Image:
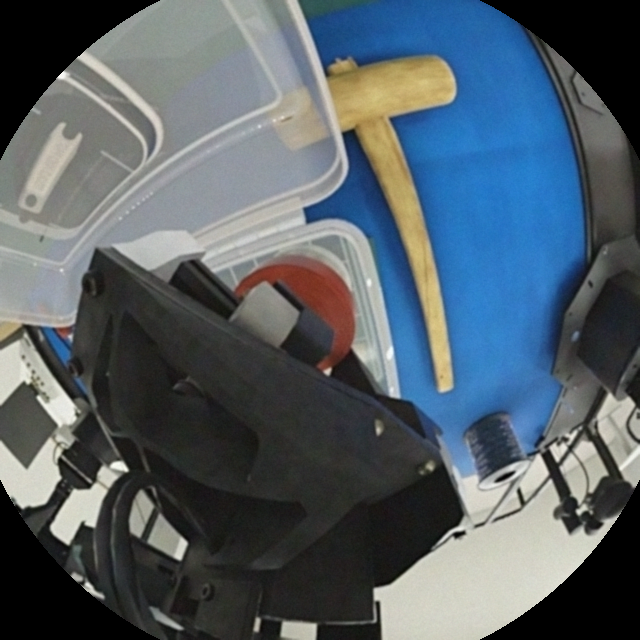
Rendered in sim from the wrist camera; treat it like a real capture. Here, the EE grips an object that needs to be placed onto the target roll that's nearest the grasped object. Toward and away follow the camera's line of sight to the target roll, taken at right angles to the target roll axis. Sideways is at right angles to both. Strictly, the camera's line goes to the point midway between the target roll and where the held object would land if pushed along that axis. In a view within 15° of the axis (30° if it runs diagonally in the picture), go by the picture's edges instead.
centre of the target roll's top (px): (302, 296)
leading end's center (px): (295, 311)
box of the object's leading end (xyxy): [240, 254, 355, 357]
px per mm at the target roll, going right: 1.3
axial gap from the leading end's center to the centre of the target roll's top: 35 mm
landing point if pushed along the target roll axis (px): (304, 289)
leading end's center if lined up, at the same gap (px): (293, 319)
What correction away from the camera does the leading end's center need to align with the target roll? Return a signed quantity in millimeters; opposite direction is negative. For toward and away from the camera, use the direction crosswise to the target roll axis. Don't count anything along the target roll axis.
6
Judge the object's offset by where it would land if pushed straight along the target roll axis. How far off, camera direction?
6 mm too close to the camera.
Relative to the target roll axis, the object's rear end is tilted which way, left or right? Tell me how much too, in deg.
0°
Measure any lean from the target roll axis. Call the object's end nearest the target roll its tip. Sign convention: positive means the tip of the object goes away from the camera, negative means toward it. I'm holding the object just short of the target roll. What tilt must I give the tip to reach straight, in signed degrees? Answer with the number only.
3
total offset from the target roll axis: 6 mm
